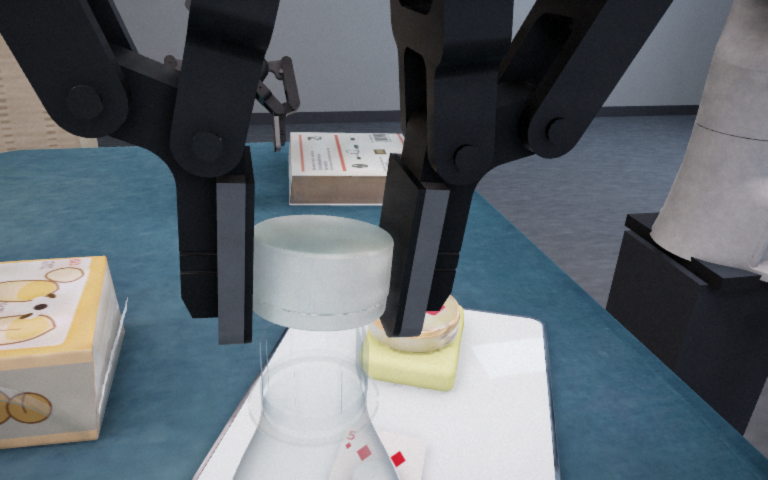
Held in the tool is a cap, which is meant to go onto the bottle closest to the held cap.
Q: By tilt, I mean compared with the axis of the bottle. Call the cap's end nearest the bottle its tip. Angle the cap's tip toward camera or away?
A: away

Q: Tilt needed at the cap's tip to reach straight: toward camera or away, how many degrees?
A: Away, 8.8°

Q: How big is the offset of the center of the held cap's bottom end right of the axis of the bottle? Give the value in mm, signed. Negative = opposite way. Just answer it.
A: 1.2

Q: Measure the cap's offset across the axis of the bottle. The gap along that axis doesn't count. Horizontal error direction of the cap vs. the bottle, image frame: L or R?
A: R

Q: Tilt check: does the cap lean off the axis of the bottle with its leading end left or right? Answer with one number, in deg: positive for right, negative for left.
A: -4.1

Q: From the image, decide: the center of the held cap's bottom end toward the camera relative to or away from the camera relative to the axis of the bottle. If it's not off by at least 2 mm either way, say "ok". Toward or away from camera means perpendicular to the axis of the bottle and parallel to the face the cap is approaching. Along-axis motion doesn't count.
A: Away
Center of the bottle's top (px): (313, 335)
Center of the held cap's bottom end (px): (318, 302)
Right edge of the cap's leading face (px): (385, 304)
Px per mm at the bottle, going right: 4.4
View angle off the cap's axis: 67.0 degrees
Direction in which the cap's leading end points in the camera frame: [-0.09, 0.96, 0.28]
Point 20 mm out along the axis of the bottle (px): (312, 257)
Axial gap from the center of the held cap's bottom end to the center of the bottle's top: 7.4 mm
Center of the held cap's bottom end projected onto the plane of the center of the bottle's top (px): (318, 329)
